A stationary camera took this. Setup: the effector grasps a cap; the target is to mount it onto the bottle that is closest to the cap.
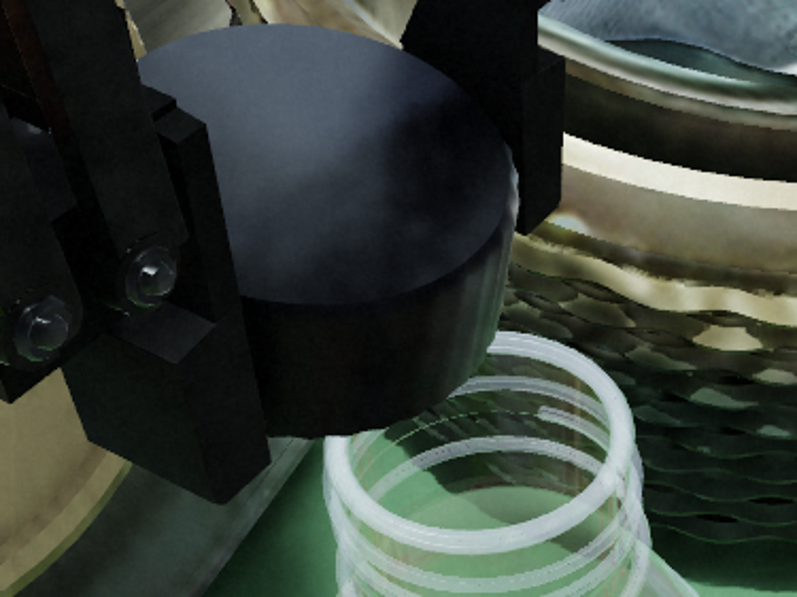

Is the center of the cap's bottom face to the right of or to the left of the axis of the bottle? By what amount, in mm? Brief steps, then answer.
Leading end at (302, 284), bottle at (480, 429)
Gap along the axis ≈ 16.6 mm
Pushed straight on, it lands at (328, 400)
Its miss has a component of 145.5 px left
Scale that way ≈ 9.35 px/mm
Offset = 145.5 / 9.35 = 15.6 mm
Answer: Left, 15.6 mm

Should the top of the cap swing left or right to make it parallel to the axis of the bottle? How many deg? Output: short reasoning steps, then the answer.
Leading end at (302, 284)
10 mm back along its center line: (303, 214)
If it were straight, that would be at (285, 206)
The difference has a component of 17.5 px right
At about 10.65 px/mm, that's 17.5 / 10.65 = 1.6 mm
Its top leans asin(1.6 / 10) = 9° that way, so its leading end points left
Answer: Left, 9°

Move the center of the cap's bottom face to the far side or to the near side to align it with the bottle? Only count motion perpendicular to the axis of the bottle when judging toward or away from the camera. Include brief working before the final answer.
Leading end at (302, 284), bottle at (480, 429)
Gap along the axis ≈ 16.6 mm
Pushed straight on, it lands at (328, 400)
Its miss has a component of 50.6 px to the far side
Scale that way ≈ 6.33 px/mm
Offset = 50.6 / 6.33 = 8.0 mm
Answer: Near side

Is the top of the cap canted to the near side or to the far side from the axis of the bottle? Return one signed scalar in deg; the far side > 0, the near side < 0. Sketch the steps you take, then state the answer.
If it were straight, the cap would be seen about 51° from end-on
It's seen about 43° from end-on
Its top leans 51 - 43 = 8° to the near side, so its leading end points to the far side
Answer: -8
